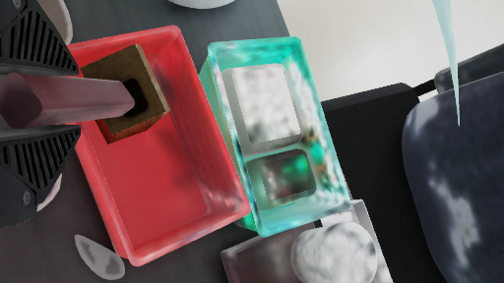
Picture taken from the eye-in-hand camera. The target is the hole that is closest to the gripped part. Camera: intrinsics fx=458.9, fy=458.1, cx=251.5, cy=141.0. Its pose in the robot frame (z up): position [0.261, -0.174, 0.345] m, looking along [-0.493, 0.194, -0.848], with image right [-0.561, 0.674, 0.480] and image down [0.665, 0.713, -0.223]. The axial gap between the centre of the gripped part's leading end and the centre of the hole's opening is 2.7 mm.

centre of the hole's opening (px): (128, 98)
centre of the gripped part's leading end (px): (118, 98)
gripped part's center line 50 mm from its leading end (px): (83, 99)
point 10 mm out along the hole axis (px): (124, 98)
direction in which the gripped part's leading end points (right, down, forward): [0.07, -0.10, 0.99]
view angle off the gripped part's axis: 20°
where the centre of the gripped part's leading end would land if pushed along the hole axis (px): (119, 98)

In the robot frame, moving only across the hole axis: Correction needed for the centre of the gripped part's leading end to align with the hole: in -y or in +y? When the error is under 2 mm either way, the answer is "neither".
+y

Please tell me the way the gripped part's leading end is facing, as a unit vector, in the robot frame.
[-0.59, 0.17, -0.79]

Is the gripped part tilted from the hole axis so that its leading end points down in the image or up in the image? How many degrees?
down, 1°

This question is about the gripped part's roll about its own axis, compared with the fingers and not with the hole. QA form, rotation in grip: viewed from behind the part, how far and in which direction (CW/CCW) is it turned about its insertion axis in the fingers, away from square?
35° CCW

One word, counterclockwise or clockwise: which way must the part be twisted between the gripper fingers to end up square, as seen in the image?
clockwise

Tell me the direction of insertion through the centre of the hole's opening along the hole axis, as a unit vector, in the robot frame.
[-0.54, 0.08, -0.84]

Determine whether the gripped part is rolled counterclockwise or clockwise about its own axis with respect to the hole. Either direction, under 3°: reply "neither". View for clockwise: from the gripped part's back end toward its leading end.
counterclockwise
